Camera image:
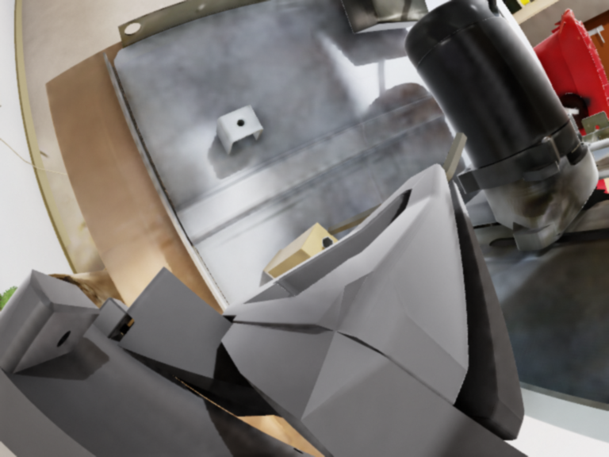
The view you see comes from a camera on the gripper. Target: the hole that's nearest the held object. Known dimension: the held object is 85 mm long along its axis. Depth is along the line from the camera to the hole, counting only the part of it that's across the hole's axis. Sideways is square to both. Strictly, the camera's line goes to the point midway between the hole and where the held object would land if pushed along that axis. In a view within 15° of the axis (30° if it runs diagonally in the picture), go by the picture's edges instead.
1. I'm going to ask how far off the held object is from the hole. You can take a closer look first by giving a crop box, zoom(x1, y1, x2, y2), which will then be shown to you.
zoom(290, 170, 390, 270)
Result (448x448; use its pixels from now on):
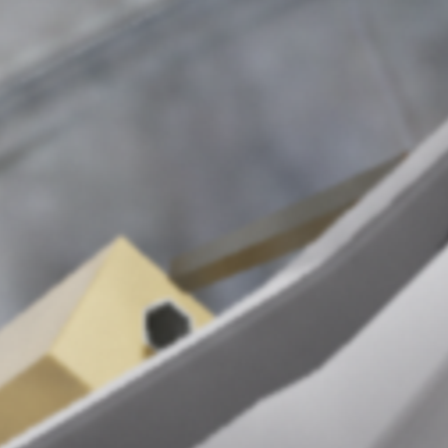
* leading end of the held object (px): x=185, y=273
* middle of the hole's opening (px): x=168, y=329
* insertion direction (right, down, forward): [-0.50, 0.40, 0.77]
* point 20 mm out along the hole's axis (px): x=263, y=267
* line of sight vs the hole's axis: 42°
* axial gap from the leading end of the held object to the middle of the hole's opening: 7.6 mm
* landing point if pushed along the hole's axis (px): x=152, y=297
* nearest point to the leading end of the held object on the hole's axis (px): x=203, y=307
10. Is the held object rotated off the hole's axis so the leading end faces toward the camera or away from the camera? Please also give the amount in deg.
14° away
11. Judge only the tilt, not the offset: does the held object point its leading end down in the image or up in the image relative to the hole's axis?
up
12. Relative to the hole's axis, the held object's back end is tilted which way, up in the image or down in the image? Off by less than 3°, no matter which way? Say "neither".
down
